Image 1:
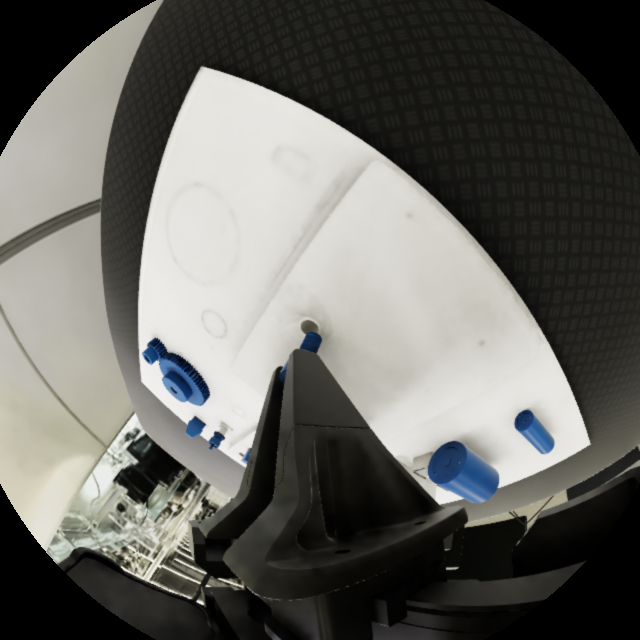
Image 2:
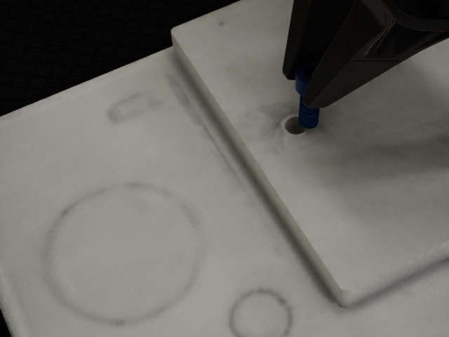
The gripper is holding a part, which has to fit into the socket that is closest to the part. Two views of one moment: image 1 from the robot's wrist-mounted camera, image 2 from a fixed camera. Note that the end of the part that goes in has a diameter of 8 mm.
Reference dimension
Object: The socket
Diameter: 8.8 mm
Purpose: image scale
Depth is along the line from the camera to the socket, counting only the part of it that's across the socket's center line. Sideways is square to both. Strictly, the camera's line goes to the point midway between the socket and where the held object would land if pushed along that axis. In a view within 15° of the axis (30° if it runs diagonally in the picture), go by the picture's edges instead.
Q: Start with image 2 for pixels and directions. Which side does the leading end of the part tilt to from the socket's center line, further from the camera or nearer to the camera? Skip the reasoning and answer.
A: Nearer
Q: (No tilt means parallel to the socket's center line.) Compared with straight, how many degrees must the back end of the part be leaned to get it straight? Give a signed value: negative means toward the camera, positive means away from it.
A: -3.4°
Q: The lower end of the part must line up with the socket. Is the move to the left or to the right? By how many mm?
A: 5 mm left
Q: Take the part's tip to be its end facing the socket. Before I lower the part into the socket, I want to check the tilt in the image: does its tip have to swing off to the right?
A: Yes
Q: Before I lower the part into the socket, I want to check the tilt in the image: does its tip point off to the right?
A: No
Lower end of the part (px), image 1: (313, 338)
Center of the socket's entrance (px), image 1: (309, 328)
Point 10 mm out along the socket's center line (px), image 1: (301, 340)
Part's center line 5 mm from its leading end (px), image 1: (310, 345)
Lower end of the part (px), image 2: (308, 122)
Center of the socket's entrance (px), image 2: (296, 125)
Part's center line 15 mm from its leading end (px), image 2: (310, 96)
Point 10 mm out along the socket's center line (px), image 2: (295, 109)
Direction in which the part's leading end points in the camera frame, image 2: [0.01, 0.63, 0.77]
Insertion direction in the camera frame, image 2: [0.07, 0.59, 0.81]
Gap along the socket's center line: 1 mm
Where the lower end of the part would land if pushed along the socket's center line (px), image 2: (308, 124)
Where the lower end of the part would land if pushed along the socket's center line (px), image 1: (314, 336)
